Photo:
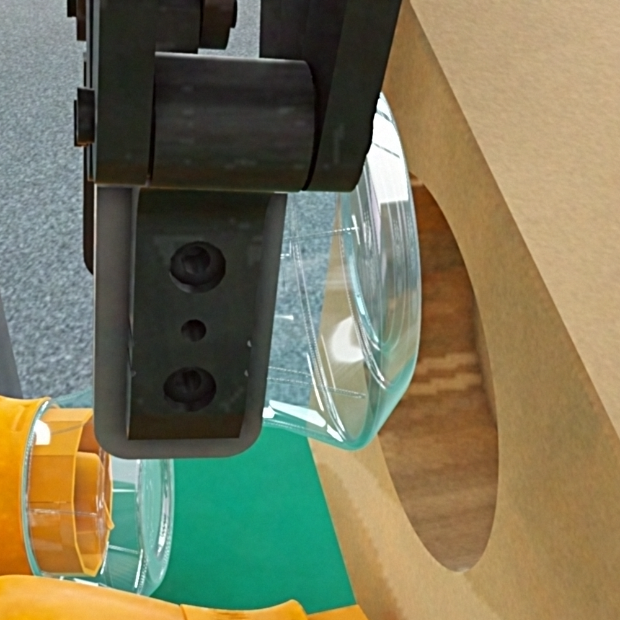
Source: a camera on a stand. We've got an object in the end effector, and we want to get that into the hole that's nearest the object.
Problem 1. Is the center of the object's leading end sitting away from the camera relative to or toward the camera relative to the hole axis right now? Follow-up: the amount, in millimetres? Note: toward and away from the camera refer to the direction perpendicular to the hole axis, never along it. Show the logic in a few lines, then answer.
Leading end at (377, 237), hole at (415, 371)
Gap along the axis ≈ 4.0 mm
Pushed straight in, it lands at (402, 233)
Its miss has a component of 7.7 px toward the camera
Scale that way ≈ 1.93 px/mm
Offset = 7.7 / 1.93 = 4.0 mm
=> toward, 4.0 mm
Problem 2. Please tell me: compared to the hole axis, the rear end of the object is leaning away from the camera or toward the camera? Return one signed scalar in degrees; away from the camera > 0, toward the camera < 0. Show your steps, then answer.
Leading end at (377, 237)
10 mm back along its center line: (314, 245)
If it were straight, that would be at (315, 246)
The difference has a component of 0.9 px away from the camera
At about 1.54 px/mm, that's 0.9 / 1.54 = 0.6 mm
Its rear end leans asin(0.6 / 10) = 3° that way, so its leading end points toward the camera
=> +3
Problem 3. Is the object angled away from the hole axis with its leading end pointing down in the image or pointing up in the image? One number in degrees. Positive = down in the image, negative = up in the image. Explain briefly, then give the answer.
Leading end at (377, 237)
10 mm back along its center line: (314, 245)
If it were straight, that would be at (315, 246)
The difference has a component of 1.6 px up in the image
At about 6.59 px/mm, that's 1.6 / 6.59 = 0.2 mm
Its rear end leans asin(0.2 / 10) = 1° that way, so its leading end points down in the image
=> +1
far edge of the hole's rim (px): (363, 369)
